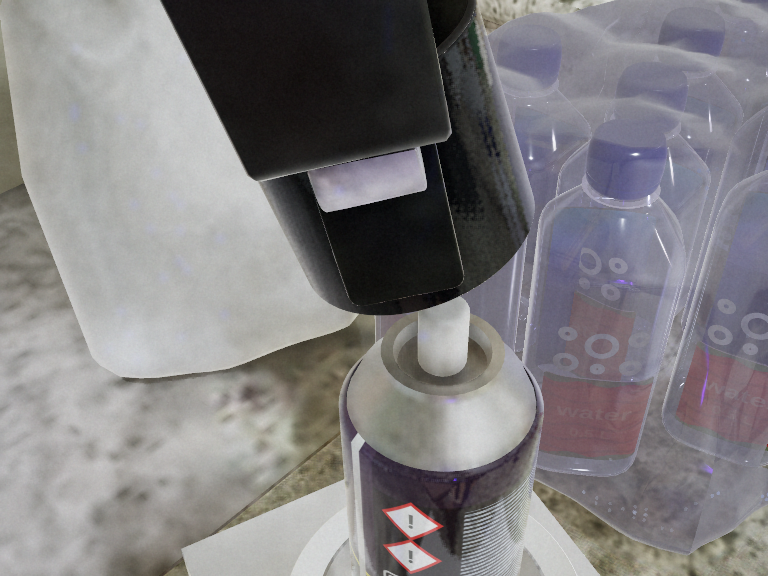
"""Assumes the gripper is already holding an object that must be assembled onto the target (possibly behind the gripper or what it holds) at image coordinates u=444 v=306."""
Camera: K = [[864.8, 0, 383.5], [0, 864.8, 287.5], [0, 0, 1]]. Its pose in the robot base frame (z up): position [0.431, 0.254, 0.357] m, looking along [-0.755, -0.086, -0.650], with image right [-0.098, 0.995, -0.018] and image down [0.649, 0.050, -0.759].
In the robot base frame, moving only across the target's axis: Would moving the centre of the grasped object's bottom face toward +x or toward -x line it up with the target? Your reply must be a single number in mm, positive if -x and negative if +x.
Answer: -2
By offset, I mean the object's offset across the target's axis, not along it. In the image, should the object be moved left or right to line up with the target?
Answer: Right
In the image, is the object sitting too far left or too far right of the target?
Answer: Left
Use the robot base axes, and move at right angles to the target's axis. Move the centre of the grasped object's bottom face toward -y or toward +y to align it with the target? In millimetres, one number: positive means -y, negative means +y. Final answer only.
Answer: -7
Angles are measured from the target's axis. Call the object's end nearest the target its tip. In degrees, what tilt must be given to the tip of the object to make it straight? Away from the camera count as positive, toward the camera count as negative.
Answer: -2°
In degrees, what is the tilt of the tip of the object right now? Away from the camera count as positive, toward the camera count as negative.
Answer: +2°
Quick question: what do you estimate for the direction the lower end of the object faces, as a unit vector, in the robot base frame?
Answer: [-0.05, 0.30, -0.95]
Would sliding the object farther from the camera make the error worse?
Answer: Yes
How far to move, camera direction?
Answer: 2 mm toward the camera.
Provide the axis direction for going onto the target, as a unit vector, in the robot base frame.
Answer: [0.00, 0.00, -1.00]
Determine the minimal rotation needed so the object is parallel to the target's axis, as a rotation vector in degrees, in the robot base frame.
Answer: [-17, -3, 0]
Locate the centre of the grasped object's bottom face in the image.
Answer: (416, 229)
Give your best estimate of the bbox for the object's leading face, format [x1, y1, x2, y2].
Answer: [305, 156, 534, 316]
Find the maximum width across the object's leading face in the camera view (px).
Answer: 240 px
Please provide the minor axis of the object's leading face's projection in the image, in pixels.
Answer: 142 px
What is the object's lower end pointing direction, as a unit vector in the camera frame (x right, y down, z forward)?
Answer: [0.32, 0.71, 0.63]
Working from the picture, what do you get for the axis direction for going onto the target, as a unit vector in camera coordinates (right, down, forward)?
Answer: [0.02, 0.76, 0.65]
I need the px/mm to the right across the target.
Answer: 4.3
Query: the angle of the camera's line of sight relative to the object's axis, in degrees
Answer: 54°
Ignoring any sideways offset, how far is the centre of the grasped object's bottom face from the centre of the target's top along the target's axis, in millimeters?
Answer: 20 mm
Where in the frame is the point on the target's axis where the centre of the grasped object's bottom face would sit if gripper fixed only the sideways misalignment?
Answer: (446, 236)
